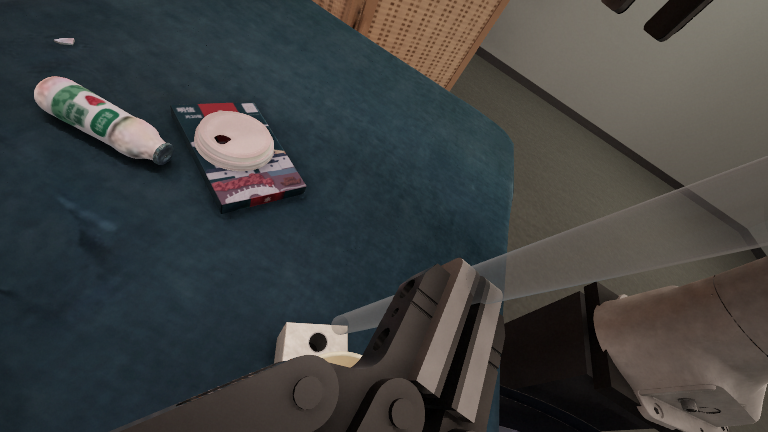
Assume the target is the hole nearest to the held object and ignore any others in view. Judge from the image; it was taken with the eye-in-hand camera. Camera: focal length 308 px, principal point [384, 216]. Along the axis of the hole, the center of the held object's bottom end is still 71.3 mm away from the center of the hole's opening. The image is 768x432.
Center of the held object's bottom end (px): [340, 325]
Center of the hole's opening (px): [318, 342]
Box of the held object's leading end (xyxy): [331, 315, 348, 334]
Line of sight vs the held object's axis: 19°
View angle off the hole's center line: 19°
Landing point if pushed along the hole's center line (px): [311, 352]
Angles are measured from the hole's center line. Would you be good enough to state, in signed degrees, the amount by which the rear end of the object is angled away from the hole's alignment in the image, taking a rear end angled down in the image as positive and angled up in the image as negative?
+11°
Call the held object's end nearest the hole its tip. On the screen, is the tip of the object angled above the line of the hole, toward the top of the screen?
Yes
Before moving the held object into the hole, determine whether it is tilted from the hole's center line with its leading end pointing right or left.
Left
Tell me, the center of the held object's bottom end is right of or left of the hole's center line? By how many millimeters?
Left, 4 mm
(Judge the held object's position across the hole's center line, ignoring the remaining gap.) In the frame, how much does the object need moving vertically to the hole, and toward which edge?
8 mm, toward the top edge
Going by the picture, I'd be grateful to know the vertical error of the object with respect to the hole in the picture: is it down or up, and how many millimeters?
Down, 8 mm
